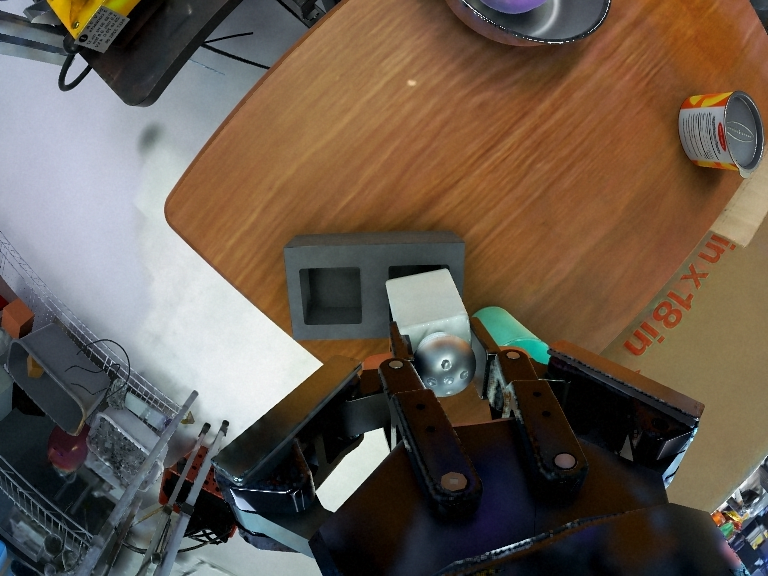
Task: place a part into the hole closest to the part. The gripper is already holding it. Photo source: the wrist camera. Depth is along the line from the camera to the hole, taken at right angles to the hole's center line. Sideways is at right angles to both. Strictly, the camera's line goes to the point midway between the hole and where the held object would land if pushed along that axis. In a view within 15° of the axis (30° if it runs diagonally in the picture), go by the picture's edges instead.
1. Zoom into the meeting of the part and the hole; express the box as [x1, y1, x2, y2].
[330, 240, 510, 420]
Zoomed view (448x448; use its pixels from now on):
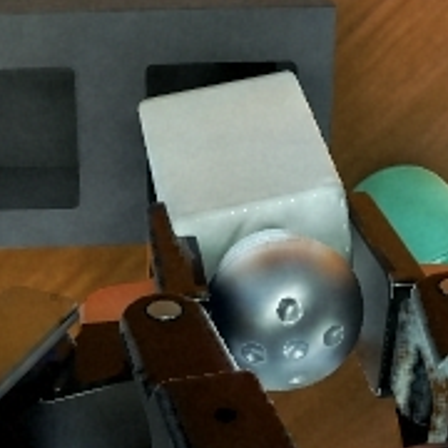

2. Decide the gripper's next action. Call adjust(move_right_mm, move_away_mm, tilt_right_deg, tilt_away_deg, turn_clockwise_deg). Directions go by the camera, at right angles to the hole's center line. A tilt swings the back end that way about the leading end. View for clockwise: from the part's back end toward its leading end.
adjust(0.2, 0.2, 0, 0, 10)

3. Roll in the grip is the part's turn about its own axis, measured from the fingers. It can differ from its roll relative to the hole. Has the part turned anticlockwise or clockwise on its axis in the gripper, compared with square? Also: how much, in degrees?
Anticlockwise, 10 deg
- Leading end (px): (228, 157)
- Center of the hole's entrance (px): (221, 135)
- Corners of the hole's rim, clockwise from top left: (145, 64), (297, 60), (292, 201), (147, 206)
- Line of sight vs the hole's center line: 21 deg
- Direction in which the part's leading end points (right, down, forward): [-0.03, -0.32, 0.95]
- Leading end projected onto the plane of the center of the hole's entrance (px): (220, 134)
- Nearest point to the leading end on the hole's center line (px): (229, 158)
